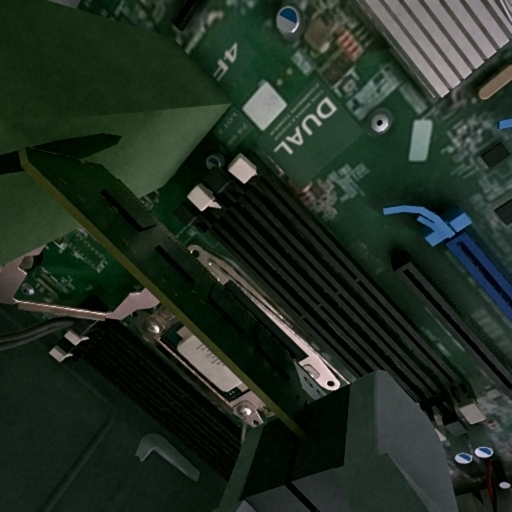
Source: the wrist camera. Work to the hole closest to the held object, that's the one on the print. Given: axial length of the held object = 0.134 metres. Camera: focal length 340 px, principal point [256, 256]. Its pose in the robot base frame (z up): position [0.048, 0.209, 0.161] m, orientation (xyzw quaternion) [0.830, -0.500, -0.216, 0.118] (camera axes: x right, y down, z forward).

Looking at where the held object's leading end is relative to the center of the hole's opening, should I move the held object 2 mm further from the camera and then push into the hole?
Yes. It's already straight, so go ahead.
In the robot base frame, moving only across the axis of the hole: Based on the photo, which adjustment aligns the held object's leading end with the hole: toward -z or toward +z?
-z
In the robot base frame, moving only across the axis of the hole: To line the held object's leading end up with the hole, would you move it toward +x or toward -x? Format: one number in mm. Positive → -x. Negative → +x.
+1
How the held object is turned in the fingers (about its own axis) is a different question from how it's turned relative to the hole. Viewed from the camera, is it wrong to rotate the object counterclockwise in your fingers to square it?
No
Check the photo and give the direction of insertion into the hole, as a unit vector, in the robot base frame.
[0.34, 0.94, 0.00]
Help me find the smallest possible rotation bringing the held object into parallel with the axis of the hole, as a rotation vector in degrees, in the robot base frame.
[0, 0, 1]
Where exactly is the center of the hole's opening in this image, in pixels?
[60, 152]
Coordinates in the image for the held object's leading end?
[66, 158]
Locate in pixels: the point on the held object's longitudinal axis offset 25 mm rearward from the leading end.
[169, 262]
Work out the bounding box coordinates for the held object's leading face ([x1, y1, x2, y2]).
[10, 143, 101, 167]
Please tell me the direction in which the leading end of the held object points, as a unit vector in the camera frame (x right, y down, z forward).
[-0.67, -0.72, -0.16]
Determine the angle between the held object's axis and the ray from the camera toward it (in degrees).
69
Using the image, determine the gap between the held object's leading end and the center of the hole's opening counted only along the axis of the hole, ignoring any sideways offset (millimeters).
2
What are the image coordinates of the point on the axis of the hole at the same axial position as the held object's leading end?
[71, 162]
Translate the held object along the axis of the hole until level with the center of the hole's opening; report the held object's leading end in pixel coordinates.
[55, 147]
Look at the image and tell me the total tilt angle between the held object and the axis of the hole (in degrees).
1
